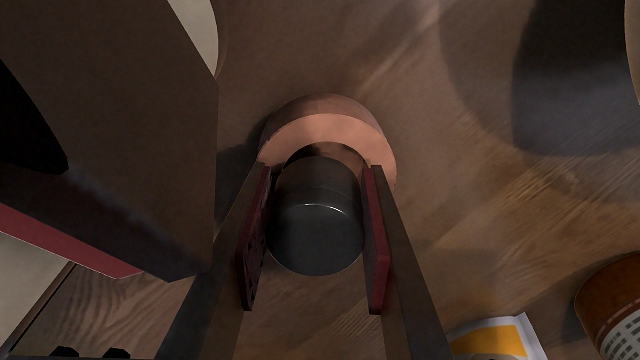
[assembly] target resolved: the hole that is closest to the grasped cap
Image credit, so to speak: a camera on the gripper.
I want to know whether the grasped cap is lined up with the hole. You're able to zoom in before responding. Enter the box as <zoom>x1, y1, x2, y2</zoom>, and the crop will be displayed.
<zoom>230, 60, 430, 260</zoom>
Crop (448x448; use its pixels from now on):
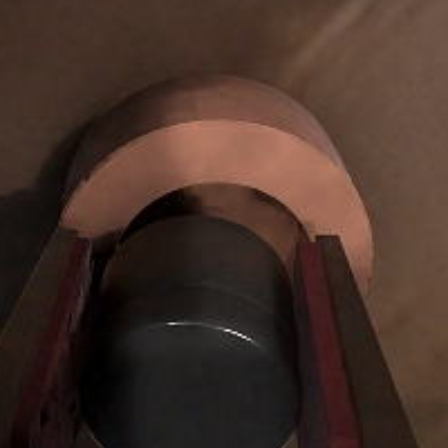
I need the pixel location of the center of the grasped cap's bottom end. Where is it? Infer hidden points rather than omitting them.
(196, 300)
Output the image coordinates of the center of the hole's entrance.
(213, 274)
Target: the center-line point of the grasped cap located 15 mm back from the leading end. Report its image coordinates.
(193, 356)
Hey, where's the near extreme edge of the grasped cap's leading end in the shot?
(187, 215)
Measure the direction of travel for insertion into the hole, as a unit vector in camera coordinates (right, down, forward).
[-0.05, -0.53, 0.84]
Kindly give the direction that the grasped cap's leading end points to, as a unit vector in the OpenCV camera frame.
[0.03, -0.52, 0.86]
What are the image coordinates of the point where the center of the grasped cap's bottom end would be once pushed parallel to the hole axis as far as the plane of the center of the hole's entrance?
(195, 285)
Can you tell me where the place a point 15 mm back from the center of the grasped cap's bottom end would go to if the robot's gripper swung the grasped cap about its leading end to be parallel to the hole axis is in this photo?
(201, 358)
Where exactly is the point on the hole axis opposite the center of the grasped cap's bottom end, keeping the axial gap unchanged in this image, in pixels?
(215, 288)
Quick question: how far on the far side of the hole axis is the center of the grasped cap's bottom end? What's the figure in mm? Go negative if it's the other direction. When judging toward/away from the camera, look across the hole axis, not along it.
2
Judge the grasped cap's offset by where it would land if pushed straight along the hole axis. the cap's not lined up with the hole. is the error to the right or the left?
to the left
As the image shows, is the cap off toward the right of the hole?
No
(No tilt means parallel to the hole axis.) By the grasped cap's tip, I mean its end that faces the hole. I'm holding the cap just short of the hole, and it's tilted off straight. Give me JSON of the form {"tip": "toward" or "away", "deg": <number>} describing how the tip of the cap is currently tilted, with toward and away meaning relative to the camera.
{"tip": "away", "deg": 2}
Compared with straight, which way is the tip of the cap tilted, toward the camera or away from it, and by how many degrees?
Away from the camera, 2°
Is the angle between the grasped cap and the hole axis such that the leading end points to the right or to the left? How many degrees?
4 degrees right
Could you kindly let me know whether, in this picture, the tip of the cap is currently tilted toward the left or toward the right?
The tip is tilted toward the right.
